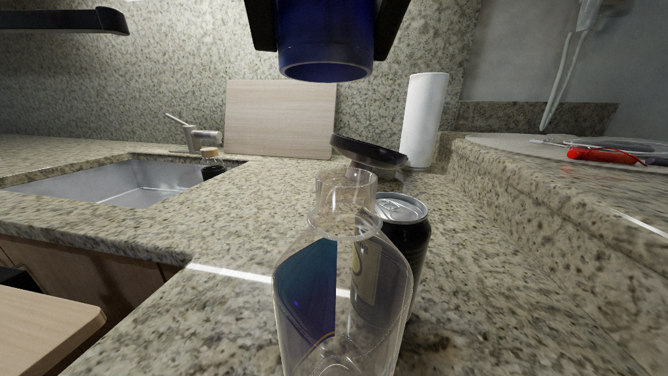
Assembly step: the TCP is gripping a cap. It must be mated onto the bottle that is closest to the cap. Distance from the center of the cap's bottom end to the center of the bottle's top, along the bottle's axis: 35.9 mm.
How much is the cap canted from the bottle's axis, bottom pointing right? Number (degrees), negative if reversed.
1
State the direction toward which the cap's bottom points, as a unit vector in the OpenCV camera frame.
[0.00, 0.95, 0.30]
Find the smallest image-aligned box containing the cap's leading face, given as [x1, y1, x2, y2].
[279, 60, 372, 83]
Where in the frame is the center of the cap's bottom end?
[326, 74]
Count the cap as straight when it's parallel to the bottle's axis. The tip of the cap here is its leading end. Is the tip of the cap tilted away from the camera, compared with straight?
No
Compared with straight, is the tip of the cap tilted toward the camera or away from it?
The tip is tilted 5° toward the camera.
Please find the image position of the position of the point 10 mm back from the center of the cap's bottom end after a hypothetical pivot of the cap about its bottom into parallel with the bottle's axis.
[326, 38]
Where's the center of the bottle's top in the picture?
[346, 176]
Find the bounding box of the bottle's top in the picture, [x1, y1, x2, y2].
[315, 167, 378, 188]
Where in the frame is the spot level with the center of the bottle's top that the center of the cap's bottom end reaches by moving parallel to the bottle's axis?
[326, 175]
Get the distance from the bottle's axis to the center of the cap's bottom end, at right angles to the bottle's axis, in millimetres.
8
